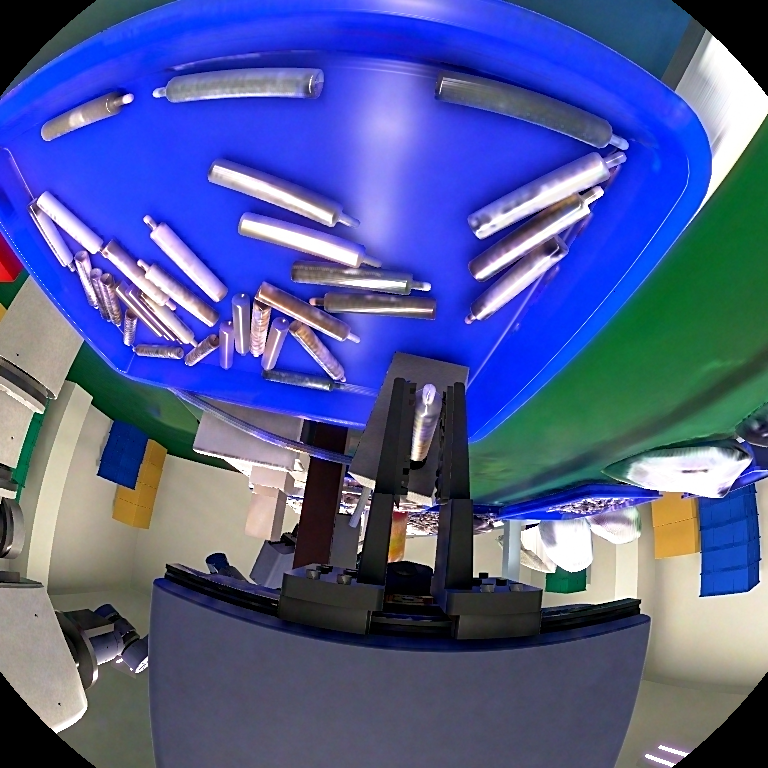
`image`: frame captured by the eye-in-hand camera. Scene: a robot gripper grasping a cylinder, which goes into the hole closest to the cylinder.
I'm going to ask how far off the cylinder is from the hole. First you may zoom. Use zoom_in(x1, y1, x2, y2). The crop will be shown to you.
zoom_in(370, 400, 470, 500)
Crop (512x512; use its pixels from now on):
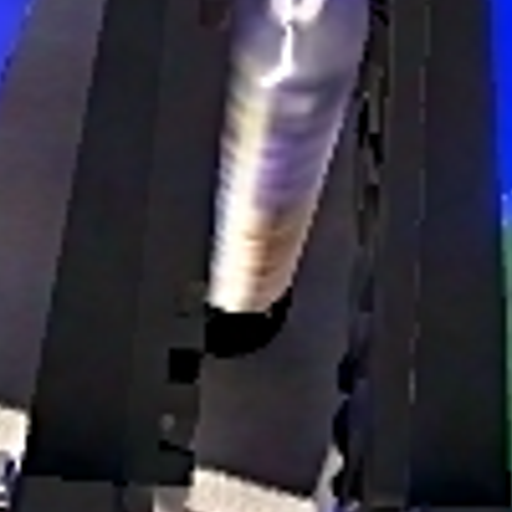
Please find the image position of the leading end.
(240, 260)
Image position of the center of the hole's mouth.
(228, 297)
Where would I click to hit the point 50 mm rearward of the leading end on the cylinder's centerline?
(285, 41)
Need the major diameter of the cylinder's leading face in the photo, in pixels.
113 px
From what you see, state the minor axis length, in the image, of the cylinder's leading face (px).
105 px
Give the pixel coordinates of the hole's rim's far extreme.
(215, 240)
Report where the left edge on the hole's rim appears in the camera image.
(168, 311)
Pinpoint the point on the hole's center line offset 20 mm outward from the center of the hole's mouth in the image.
(214, 238)
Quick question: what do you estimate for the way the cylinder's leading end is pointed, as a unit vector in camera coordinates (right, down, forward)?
[0.03, 0.48, 0.87]
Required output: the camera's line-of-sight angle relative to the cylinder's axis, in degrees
18°
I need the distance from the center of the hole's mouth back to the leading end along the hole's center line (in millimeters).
14 mm
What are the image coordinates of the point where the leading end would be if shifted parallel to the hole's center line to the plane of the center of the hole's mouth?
(248, 300)
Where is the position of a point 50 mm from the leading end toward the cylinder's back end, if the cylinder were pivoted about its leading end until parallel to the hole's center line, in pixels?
(193, 43)
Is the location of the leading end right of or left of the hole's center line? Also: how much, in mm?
Right, 2 mm
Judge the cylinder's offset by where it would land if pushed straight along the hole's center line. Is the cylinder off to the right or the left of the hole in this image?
The right
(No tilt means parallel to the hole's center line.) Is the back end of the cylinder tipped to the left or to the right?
right
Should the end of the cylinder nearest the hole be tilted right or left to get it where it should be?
right
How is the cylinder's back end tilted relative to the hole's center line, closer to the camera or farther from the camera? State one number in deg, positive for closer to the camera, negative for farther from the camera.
1
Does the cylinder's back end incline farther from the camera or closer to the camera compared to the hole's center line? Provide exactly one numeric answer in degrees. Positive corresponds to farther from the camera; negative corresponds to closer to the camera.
-1
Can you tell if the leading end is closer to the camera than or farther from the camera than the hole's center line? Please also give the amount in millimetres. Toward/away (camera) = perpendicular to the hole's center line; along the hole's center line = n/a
Closer, 1 mm
